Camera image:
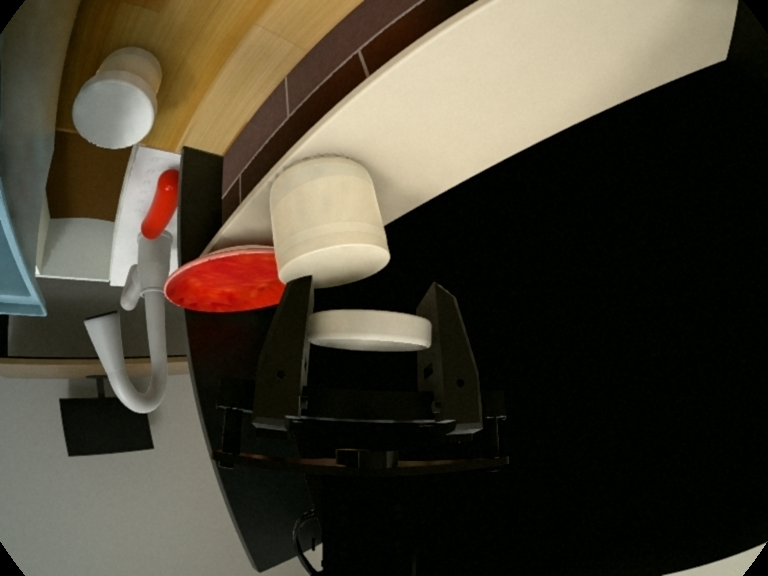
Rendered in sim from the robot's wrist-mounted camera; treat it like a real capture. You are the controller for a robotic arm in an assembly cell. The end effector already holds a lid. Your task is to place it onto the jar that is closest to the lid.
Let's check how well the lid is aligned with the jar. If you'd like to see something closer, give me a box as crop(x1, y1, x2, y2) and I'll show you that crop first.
crop(220, 180, 490, 450)
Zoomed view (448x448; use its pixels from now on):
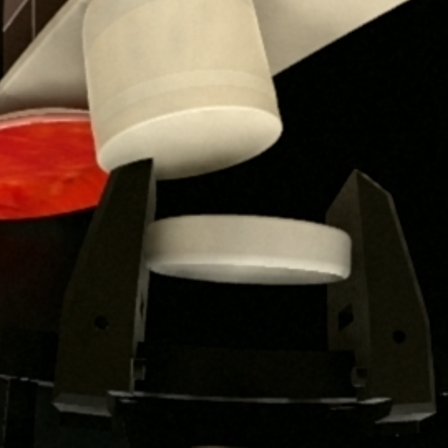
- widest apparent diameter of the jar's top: 187 px
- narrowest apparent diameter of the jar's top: 63 px
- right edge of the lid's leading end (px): (349, 240)
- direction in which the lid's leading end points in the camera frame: [0.04, -0.96, 0.27]
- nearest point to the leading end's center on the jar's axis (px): (207, 236)
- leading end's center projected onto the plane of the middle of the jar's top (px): (231, 158)
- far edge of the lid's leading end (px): (248, 250)
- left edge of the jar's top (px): (99, 169)
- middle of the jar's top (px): (190, 149)
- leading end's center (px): (248, 236)
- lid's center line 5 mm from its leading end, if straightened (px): (253, 258)
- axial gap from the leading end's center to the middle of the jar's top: 18.5 mm
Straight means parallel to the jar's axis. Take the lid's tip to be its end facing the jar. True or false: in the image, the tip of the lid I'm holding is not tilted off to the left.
True
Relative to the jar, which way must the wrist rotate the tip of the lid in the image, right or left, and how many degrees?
Left, 15.1 degrees
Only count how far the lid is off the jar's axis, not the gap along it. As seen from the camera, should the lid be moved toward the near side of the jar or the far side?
near
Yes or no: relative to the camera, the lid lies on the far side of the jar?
Yes
